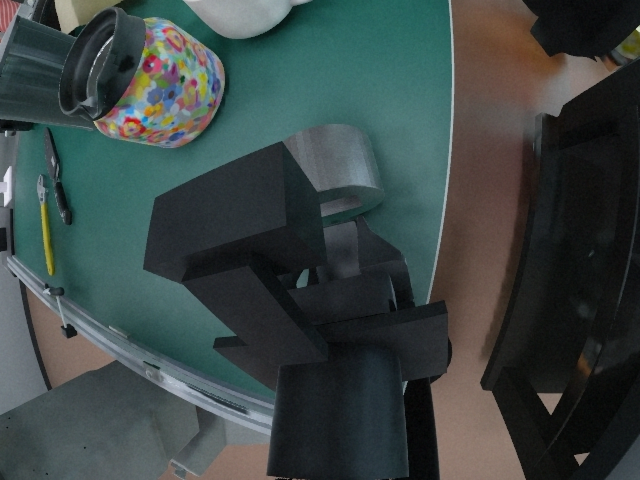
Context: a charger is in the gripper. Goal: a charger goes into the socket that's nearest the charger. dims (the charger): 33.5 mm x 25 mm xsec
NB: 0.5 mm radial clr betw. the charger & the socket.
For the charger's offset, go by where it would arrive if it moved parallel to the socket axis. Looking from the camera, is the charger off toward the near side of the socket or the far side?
Far side

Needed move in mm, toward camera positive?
14 mm

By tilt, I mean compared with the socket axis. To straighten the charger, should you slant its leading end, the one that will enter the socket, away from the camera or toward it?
away

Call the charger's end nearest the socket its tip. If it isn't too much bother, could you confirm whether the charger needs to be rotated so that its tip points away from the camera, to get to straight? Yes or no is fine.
Yes

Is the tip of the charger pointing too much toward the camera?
Yes

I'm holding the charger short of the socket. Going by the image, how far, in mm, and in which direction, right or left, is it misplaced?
2 mm, left
